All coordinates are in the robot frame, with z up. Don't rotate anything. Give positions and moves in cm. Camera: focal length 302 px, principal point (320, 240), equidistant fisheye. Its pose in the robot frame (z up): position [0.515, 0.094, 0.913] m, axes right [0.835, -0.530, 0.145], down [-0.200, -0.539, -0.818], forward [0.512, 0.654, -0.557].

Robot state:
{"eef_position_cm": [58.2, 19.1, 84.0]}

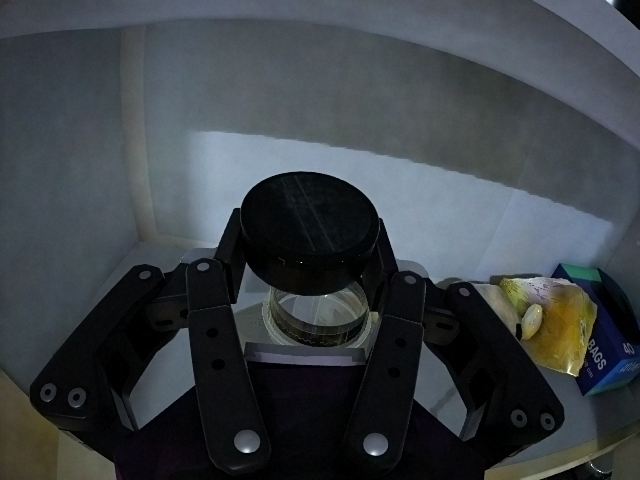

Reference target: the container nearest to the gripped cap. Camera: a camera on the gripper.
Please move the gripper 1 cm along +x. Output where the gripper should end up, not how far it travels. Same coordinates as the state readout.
[59.2, 19.1, 84.0]
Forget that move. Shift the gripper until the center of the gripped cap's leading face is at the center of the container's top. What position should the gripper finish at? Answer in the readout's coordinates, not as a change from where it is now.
[58.9, 18.3, 81.7]
